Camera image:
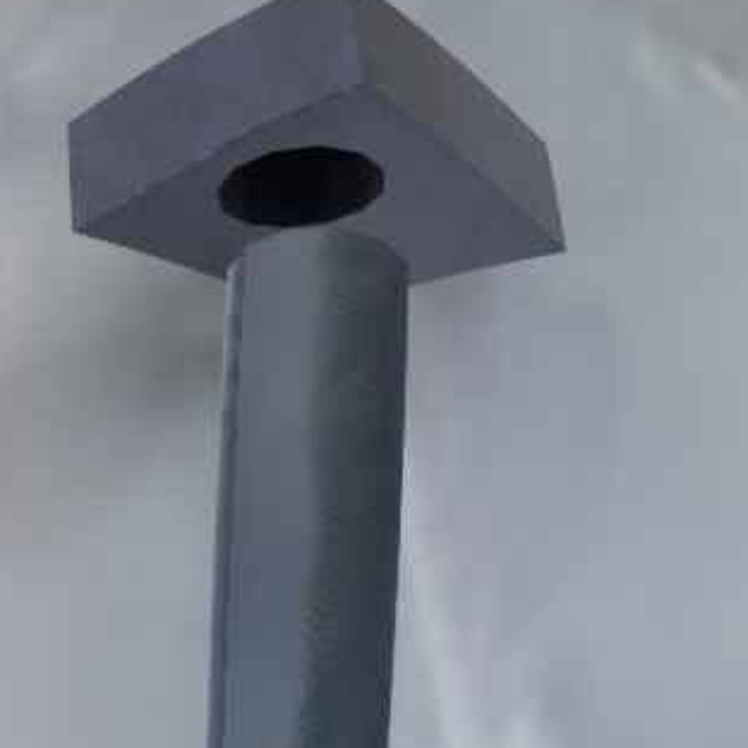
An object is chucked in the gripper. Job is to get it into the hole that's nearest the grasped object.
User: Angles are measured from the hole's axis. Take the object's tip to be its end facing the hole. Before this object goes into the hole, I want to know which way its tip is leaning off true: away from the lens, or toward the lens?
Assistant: Away from the lens

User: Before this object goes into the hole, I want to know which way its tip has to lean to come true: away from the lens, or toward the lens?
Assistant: Toward the lens

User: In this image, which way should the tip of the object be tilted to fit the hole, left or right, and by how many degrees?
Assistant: Left, 5 degrees

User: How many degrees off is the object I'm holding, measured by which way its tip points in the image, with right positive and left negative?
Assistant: 5°

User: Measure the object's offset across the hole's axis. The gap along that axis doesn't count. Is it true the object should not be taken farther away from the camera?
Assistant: No

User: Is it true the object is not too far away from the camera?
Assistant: Yes

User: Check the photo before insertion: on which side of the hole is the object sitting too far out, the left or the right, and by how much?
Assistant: The right, 1.7 mm

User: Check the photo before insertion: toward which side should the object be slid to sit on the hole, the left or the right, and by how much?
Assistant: The left, 1.7 mm
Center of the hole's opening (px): (300, 189)
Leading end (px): (318, 272)
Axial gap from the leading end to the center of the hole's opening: 37.3 mm
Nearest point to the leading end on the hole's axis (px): (313, 309)
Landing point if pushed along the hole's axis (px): (303, 147)
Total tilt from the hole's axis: 7 degrees
